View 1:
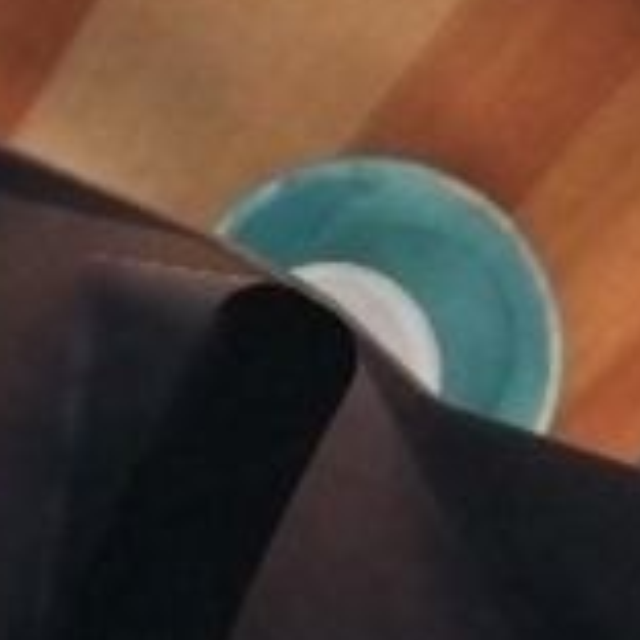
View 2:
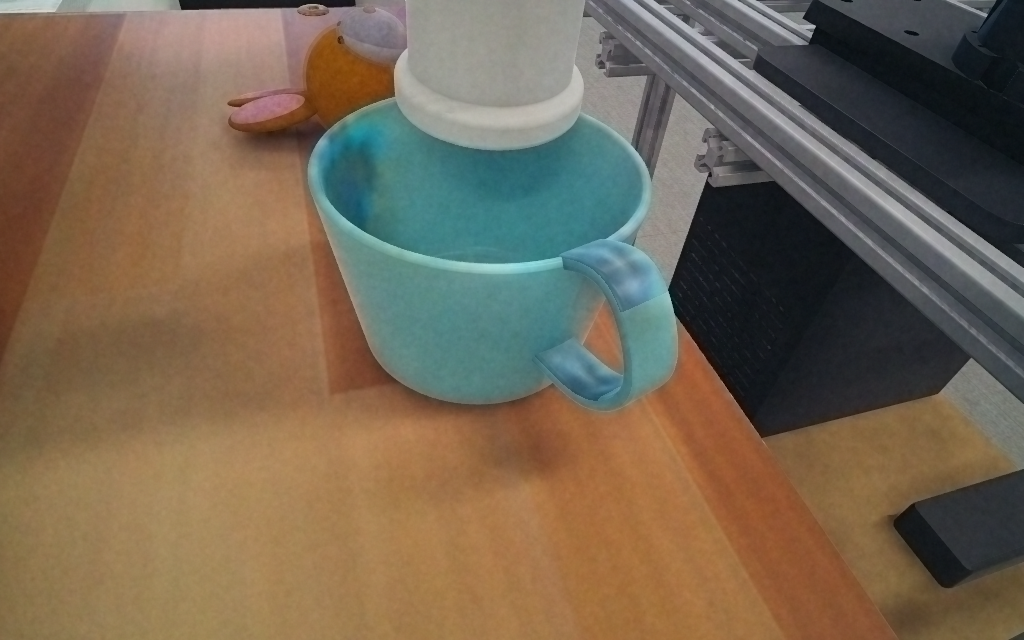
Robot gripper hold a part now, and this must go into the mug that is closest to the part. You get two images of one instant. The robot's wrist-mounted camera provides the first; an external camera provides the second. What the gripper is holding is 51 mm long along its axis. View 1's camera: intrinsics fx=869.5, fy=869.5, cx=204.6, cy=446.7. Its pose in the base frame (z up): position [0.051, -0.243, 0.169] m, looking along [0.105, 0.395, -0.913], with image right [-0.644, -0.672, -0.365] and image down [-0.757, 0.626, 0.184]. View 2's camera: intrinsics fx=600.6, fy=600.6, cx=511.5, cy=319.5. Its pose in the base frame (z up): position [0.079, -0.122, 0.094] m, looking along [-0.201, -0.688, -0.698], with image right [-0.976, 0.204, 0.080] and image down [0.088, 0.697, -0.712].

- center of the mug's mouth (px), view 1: (349, 362)
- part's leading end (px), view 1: (333, 371)
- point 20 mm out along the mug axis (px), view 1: (316, 377)
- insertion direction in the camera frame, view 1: [0.37, -0.18, 0.91]
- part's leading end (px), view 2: (488, 100)
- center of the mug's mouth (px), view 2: (483, 160)
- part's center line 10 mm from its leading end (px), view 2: (492, 37)
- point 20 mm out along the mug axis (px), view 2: (490, 41)
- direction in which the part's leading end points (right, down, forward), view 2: [-0.09, 0.65, 0.75]
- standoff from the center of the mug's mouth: 11 mm
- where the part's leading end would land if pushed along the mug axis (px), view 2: (485, 161)
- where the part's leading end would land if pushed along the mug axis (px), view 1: (350, 364)
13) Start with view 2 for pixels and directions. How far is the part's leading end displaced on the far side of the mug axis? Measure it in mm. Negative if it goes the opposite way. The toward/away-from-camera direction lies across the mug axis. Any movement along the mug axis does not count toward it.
0
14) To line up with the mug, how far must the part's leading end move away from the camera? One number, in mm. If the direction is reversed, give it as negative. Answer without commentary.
0
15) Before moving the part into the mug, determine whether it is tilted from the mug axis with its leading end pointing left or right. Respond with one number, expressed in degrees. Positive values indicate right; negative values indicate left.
-1
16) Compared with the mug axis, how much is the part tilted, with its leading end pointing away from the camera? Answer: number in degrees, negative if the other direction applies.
5
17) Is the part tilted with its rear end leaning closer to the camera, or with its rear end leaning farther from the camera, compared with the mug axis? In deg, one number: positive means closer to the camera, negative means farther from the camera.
5
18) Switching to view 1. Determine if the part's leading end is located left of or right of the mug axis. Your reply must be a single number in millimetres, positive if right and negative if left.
0
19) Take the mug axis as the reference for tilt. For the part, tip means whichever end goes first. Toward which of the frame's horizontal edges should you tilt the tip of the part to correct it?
Toward the bottom edge
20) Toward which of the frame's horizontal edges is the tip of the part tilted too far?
Toward the top edge
